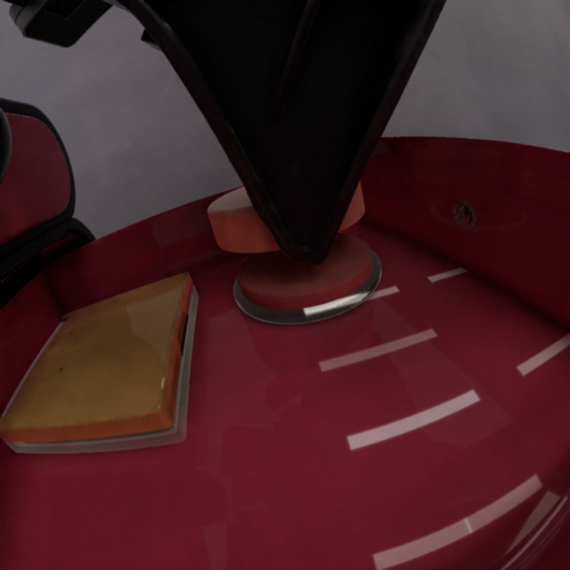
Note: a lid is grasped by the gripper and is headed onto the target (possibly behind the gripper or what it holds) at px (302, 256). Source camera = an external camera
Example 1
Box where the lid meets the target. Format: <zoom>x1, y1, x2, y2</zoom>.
<zoom>200, 160, 470, 430</zoom>
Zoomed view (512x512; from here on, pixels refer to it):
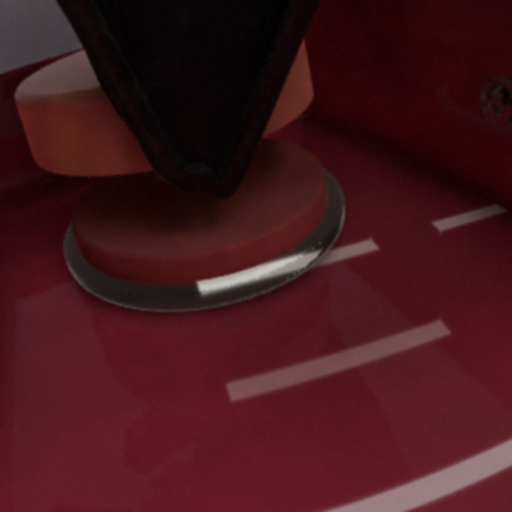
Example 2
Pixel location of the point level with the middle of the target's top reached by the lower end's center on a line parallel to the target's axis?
(182, 165)
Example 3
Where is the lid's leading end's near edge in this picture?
(180, 165)
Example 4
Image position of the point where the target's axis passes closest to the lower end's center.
(182, 125)
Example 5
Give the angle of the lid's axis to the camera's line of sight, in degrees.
74
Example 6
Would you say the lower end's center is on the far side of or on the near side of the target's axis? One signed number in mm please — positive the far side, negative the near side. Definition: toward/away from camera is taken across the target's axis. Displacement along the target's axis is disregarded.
9.8
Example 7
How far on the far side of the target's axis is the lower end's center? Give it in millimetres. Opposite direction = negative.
9.8
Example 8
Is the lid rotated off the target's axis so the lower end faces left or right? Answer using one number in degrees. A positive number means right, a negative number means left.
1
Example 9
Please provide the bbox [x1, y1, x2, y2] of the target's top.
[69, 134, 326, 255]
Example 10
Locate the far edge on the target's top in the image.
(185, 141)
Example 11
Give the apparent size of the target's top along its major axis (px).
260
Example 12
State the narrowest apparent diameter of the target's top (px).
108
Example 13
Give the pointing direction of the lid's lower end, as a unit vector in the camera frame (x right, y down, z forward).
[0.23, 0.84, 0.49]
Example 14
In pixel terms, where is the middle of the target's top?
(195, 183)
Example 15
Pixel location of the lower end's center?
(170, 112)
